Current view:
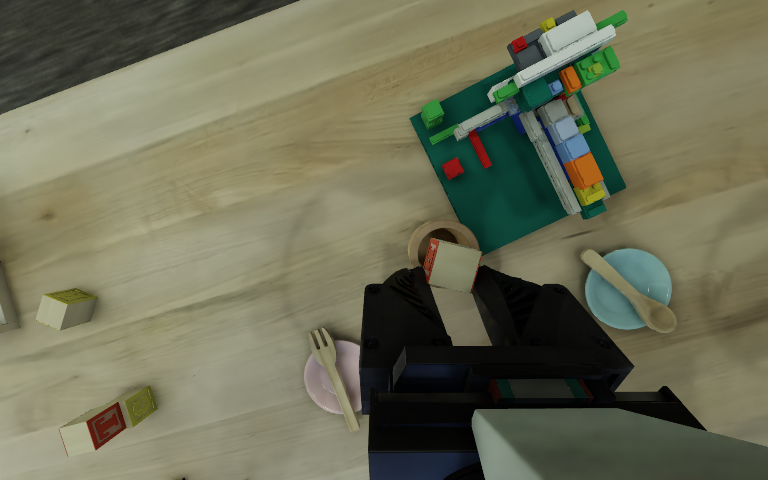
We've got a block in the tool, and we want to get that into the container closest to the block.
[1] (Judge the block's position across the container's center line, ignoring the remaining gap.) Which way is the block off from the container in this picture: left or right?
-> left
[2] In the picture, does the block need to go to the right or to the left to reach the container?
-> It needs to go to the right.
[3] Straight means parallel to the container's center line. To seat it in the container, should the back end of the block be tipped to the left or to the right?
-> left
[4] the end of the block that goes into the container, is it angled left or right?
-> left
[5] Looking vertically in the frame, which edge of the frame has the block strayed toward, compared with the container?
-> The bottom edge
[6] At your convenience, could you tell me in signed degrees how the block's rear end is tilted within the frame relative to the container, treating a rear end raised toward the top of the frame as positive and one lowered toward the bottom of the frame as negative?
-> -3°
